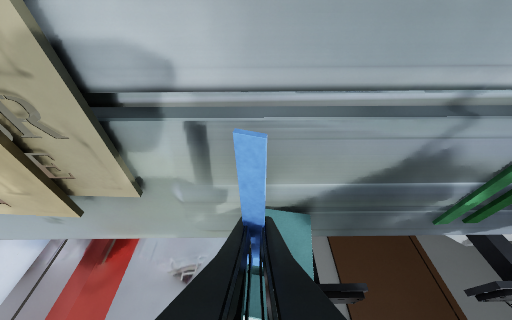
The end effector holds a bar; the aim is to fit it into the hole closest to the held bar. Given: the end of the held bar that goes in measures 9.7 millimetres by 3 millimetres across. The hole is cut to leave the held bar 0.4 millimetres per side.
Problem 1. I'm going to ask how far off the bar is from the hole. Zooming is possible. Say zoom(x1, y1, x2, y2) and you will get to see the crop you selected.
zoom(190, 210, 290, 310)
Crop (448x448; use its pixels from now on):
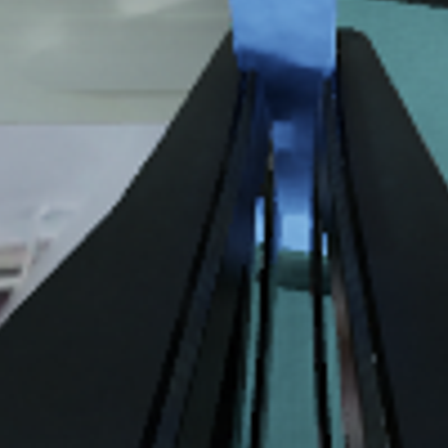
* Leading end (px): (293, 237)
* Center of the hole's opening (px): (296, 274)
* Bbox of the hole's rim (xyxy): [255, 252, 337, 298]
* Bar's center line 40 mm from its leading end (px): (289, 60)
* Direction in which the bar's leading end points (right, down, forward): [0.01, 0.79, 0.61]
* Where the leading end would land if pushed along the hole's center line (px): (293, 251)
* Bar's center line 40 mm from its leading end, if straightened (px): (293, 105)
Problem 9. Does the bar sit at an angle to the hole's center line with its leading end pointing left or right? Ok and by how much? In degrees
Right, 1 deg
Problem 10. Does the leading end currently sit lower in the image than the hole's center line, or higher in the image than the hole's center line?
Higher
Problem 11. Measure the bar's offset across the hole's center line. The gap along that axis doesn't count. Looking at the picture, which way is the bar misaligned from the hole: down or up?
Up
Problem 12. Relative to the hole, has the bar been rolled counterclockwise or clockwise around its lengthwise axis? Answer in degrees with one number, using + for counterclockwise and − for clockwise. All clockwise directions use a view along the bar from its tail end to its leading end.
0
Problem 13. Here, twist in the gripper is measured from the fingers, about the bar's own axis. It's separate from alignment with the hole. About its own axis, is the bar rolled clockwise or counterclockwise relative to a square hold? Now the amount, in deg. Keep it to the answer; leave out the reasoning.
Clockwise, 9 deg
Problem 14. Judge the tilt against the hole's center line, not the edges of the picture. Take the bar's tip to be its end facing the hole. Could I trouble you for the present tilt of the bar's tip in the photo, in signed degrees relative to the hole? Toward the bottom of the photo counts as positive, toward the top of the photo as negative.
+7°
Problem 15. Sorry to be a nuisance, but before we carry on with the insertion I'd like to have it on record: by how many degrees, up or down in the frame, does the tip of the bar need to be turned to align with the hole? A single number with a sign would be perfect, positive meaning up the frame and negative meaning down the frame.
+7°
